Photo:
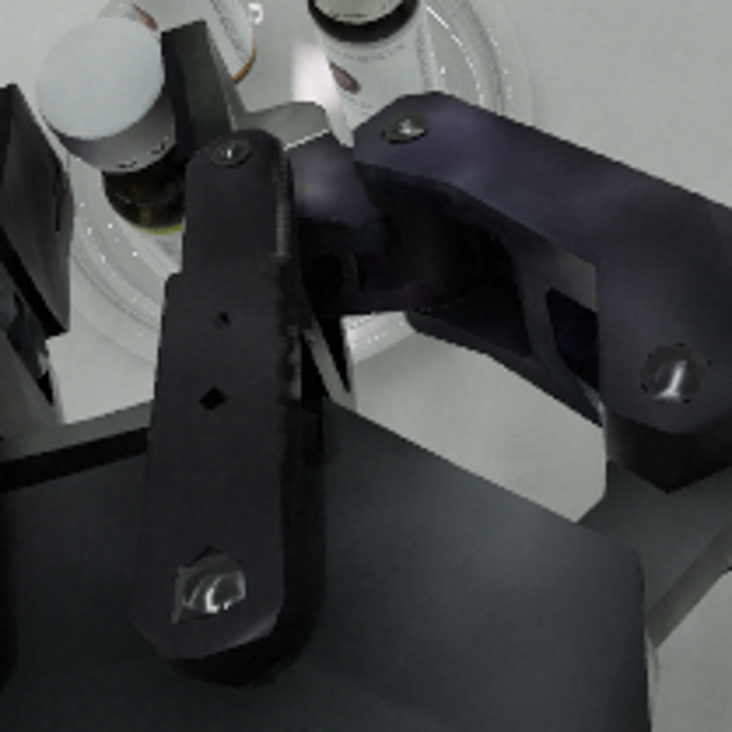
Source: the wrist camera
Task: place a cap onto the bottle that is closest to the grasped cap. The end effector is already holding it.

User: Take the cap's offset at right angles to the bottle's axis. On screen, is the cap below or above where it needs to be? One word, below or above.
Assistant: below

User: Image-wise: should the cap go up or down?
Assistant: Up

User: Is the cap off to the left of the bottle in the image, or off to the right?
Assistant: It's off to the right.
